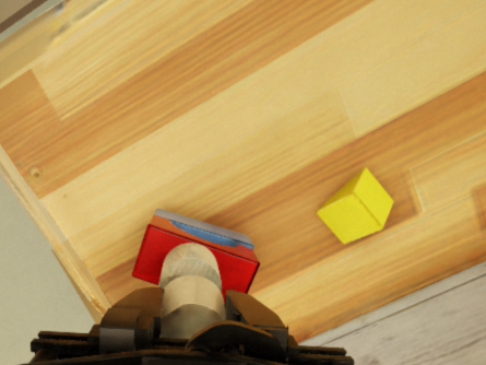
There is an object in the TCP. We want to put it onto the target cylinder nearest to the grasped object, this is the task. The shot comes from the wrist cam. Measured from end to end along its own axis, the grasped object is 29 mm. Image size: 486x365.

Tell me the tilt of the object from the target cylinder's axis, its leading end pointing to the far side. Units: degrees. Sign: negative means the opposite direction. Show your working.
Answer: If it were straight, the object would be seen about 21° from end-on
It's seen about 24° from end-on
Its back end leans 24 - 21 = 3° to the far side, so its leading end points to the near side
Answer: -3
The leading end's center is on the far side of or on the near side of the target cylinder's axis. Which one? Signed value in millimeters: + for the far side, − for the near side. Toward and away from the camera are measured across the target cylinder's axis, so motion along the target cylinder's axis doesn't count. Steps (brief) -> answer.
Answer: Leading end at [191, 305], target cylinder at [190, 289]
Gap along the axis ≈ 7.3 mm
Pushed straight on, it lands at [191, 299]
Its miss has a component of 10.5 px to the far side
Scale that way ≈ 2.11 px/mm
Offset = 10.5 / 2.11 = 5.0 mm
Answer: 5.0
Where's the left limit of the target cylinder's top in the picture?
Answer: [158, 289]
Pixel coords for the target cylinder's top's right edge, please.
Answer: [222, 288]
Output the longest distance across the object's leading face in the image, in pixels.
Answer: 66 px
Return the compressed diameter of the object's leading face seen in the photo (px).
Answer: 59 px
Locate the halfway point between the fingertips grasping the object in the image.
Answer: [191, 311]
